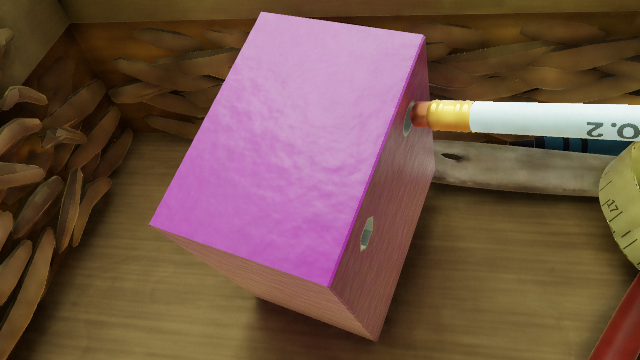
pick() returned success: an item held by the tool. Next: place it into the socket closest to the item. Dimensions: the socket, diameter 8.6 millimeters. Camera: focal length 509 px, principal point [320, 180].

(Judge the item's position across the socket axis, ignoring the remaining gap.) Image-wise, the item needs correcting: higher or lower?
Lower
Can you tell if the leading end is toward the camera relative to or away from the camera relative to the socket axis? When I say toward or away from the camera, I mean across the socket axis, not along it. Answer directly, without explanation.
Toward
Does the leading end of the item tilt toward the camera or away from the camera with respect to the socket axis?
Away
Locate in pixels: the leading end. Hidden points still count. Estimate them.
[414, 114]
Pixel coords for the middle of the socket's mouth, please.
[409, 118]
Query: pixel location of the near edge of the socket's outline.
[405, 118]
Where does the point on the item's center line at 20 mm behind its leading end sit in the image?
[491, 117]
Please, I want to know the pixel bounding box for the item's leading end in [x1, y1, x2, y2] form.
[408, 101, 419, 127]
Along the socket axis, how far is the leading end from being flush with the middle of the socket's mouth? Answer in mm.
1.7 mm
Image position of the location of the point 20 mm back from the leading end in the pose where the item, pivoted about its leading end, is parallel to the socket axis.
[492, 130]
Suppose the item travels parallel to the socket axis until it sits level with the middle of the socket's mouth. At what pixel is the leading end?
[408, 113]
